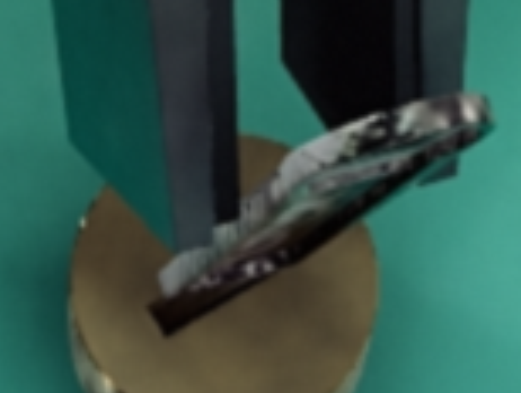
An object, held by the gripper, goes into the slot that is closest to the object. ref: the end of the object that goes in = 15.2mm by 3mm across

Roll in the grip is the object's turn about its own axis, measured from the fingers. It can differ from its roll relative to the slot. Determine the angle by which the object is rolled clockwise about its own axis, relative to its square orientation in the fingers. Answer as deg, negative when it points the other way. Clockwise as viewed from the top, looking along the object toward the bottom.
1
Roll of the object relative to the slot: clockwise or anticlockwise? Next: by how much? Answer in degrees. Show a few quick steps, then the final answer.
Across its bottom, its midline runs from (223,254) to (233,282)
Matched to the slot, that would run from (220,255) to (236,281)
So it's rolled about 13° clockwise
Final answer: Clockwise, 13 deg
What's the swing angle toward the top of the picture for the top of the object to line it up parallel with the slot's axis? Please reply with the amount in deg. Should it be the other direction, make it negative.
-1
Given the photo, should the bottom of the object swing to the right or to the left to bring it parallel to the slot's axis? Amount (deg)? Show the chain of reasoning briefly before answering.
Bottom at (228,268)
50 mm back along its center line: (402,134)
If it were straight, that would be at (244,139)
The difference has a component of 159.1 px to the right
At about 11.17 px/mm, that's 159.1 / 11.17 = 14.2 mm
Its top leans asin(14.2 / 50) = 16° that way, so its bottom points to the left
Final answer: Right, 16 deg
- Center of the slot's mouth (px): (224,281)
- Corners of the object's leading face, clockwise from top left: (156,272), (290,236), (299,265), (166,301)
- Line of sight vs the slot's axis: 13 deg
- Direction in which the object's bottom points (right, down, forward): [-0.32, 0.18, 0.93]
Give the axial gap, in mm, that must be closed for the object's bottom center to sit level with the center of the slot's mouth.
Can't tell exactly when looking along the axis: probably 0 to 33 mm. A look from the side would help.
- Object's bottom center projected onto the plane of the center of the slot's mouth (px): (227,277)
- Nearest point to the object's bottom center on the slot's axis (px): (225,272)
